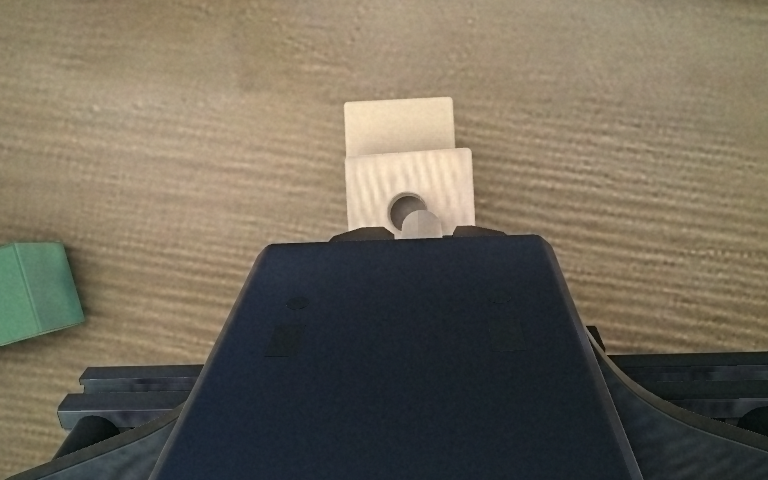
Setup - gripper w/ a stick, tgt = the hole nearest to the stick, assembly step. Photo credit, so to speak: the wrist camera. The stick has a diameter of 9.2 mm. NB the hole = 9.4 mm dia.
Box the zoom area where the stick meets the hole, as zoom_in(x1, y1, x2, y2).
zoom_in(350, 160, 490, 300)
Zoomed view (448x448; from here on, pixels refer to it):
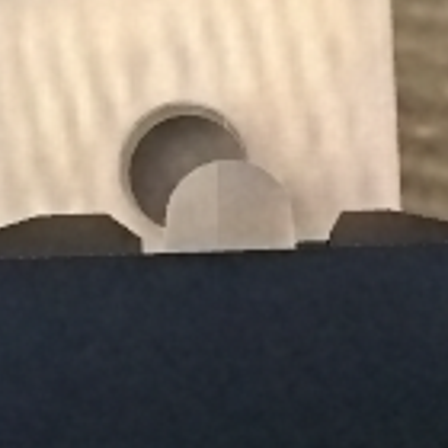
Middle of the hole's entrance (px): [184, 167]
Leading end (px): [229, 217]
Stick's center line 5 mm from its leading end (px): [229, 242]
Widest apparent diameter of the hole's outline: 130 px
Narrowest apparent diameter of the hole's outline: 128 px
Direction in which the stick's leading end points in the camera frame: [0.05, -0.37, 0.93]
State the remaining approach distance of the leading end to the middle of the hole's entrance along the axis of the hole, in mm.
Unclear when looking along the axis: roughly 0 to 9 mm. A side view would help.
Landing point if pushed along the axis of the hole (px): [229, 218]
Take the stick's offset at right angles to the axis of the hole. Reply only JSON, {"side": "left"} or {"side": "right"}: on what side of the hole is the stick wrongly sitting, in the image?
{"side": "right"}
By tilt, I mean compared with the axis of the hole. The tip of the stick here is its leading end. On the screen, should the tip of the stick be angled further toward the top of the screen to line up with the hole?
No
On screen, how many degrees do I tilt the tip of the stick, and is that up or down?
21.9°, down
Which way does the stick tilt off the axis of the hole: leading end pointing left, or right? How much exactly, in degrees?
Left, 0.2°
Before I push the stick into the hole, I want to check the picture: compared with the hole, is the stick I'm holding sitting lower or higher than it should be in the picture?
lower
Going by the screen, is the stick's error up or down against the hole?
The error is down on the screen.
